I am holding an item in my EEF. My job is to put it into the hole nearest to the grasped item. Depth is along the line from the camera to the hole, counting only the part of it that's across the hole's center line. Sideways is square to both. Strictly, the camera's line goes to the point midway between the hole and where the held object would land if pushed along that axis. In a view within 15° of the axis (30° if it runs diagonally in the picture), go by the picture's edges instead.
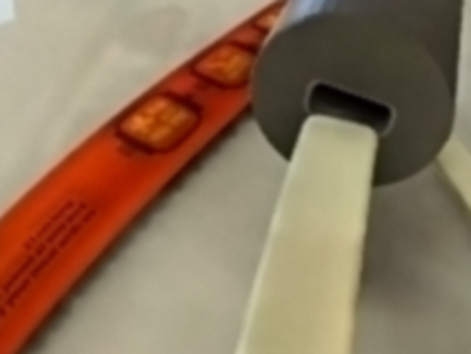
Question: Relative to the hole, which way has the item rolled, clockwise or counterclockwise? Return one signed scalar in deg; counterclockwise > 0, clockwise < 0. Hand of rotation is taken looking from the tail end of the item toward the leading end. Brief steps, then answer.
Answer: Across its leading end, its midline runs from (307, 119) to (376, 134)
Matched to the hole, that would run from (308, 115) to (375, 138)
So it's rolled about 7° counterclockwise
=> 7

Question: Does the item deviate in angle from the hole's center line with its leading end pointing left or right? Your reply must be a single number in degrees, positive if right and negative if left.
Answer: -1

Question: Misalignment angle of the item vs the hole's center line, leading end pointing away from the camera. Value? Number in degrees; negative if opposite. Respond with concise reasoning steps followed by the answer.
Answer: If it were straight, the item would be seen about 39° from end-on
It's seen about 34° from end-on
Its tail end leans 39 - 34 = 5° towards the camera, so its leading end points away from the camera
=> 5

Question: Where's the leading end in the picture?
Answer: (342, 126)

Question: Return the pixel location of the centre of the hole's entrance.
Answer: (349, 109)

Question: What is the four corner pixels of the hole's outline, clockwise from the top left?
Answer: (314, 79), (395, 108), (383, 137), (305, 110)

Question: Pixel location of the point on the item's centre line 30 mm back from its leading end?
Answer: (302, 314)

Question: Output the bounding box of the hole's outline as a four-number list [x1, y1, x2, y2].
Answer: [305, 79, 395, 137]

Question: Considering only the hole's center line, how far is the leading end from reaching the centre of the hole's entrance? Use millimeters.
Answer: 3.8 mm
